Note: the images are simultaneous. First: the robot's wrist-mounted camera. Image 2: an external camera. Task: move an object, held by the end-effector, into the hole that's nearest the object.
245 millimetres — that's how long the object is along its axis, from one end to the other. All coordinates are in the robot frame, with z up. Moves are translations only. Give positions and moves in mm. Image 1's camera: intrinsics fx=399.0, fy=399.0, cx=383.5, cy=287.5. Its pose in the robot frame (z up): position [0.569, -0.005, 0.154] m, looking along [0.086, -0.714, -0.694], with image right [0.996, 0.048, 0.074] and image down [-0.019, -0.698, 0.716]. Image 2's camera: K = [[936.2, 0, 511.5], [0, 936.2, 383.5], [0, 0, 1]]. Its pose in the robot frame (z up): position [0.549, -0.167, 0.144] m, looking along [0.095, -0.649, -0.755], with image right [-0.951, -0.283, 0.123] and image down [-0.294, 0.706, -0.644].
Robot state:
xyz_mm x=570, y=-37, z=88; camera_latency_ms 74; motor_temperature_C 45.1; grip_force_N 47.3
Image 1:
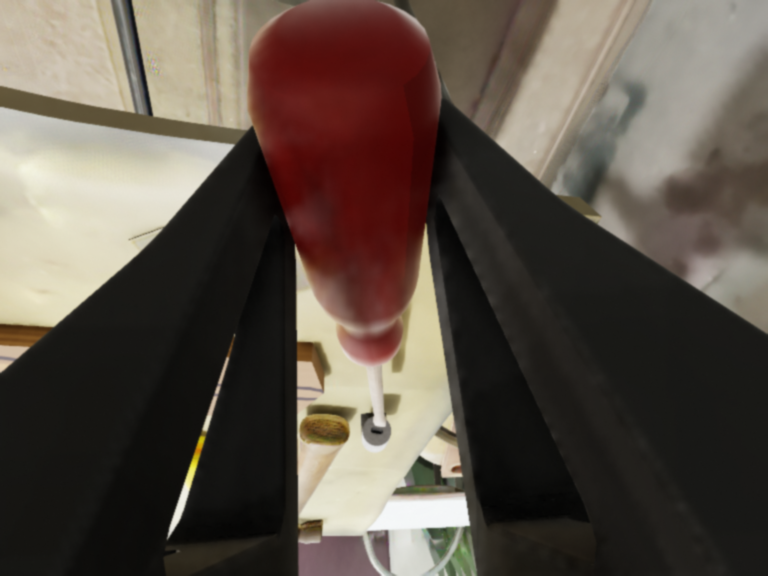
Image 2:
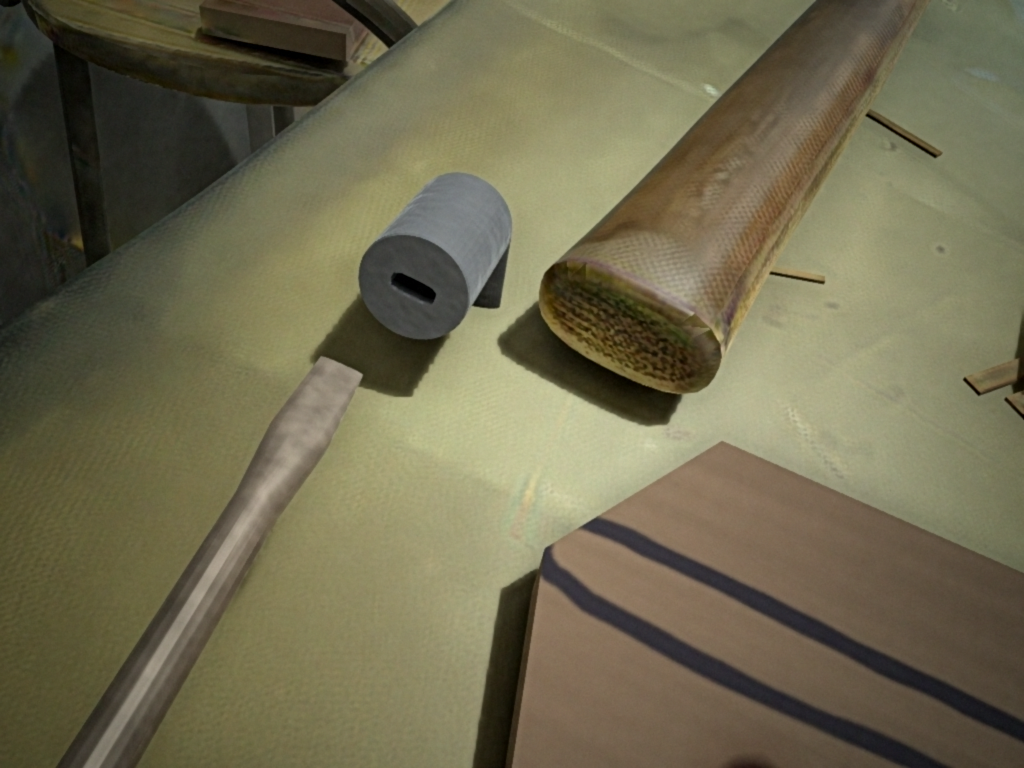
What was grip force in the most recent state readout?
47.3 N
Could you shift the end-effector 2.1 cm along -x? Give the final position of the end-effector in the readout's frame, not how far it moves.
x=549, y=-37, z=88
